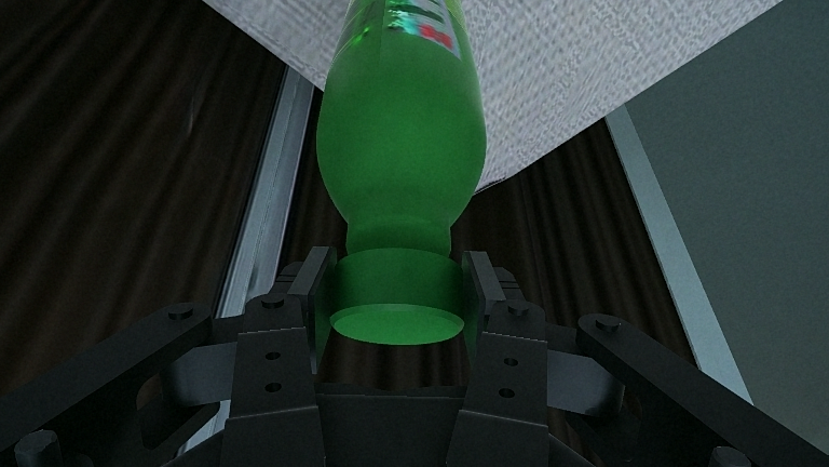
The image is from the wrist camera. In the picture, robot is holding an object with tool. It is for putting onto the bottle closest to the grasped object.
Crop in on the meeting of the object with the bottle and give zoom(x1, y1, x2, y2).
zoom(280, 170, 500, 390)
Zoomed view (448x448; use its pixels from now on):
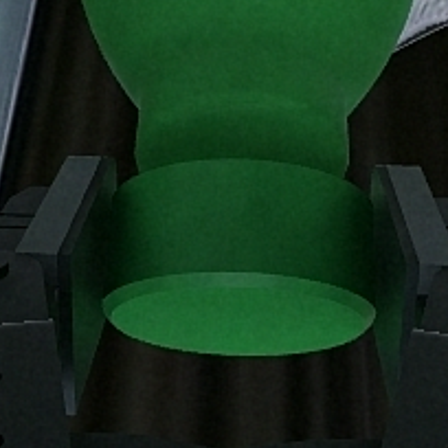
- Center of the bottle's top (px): [241, 171]
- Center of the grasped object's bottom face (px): [242, 212]
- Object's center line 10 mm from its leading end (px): [240, 275]
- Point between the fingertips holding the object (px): [242, 234]
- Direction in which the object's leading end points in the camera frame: [0.02, -0.90, 0.44]
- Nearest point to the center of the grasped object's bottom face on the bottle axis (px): [240, 212]
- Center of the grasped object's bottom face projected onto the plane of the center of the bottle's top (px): [244, 171]
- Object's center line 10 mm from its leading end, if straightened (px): [241, 268]

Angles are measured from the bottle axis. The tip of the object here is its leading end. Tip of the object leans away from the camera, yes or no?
No

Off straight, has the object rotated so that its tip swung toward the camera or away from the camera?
Toward the camera

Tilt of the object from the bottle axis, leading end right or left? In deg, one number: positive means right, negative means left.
0.4

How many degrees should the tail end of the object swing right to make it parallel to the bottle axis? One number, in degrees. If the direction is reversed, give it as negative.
0.4
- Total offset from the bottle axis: 0.4 mm
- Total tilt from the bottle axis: 14.2°
